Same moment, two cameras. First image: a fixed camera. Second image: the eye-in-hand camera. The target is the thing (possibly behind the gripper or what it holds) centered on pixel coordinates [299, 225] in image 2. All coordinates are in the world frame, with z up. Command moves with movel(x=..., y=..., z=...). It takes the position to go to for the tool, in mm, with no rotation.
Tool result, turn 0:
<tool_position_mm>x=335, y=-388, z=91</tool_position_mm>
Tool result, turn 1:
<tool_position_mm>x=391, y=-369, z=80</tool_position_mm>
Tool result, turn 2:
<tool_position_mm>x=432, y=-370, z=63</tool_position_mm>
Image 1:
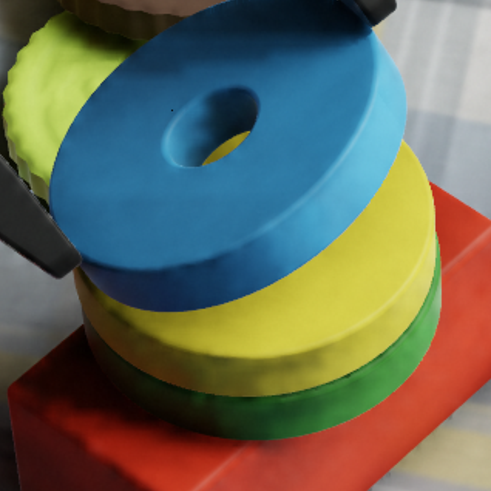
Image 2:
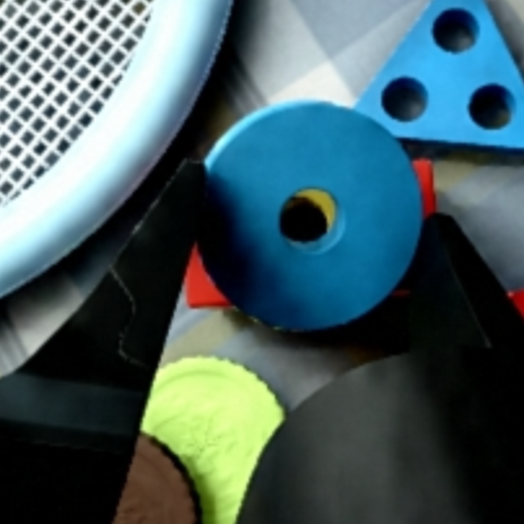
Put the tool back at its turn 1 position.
movel(x=391, y=-369, z=80)
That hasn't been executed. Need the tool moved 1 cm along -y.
movel(x=432, y=-380, z=63)
